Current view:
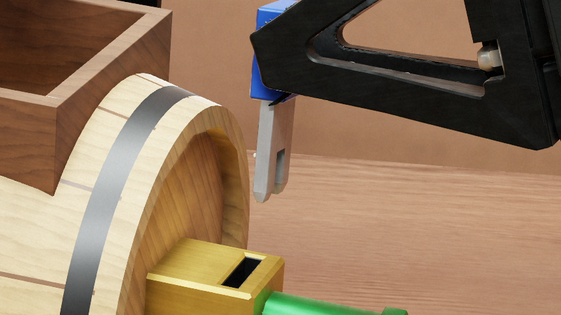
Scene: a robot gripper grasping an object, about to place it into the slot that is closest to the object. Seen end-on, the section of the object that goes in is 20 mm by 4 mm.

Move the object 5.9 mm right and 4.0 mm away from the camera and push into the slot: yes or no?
No. That move goes the wrong way. Tilt the object's top 12° towards the camera, pivoting on its leading end. Shift the object 5.9 mm left and 4.0 mm away from the camera. Then push it straight in.
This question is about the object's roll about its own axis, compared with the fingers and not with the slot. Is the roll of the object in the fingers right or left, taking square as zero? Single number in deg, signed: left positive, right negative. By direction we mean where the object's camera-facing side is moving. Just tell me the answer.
1
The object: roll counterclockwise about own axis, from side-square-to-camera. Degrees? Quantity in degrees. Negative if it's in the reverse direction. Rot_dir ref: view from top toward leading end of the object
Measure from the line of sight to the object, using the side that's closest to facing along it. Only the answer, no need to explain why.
-15
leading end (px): (269, 197)
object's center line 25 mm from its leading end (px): (277, 103)
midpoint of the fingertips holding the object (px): (274, 54)
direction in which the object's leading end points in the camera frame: [-0.09, 0.98, 0.20]
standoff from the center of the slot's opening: 23.5 mm
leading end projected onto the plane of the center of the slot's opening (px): (263, 278)
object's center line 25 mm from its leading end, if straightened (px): (276, 108)
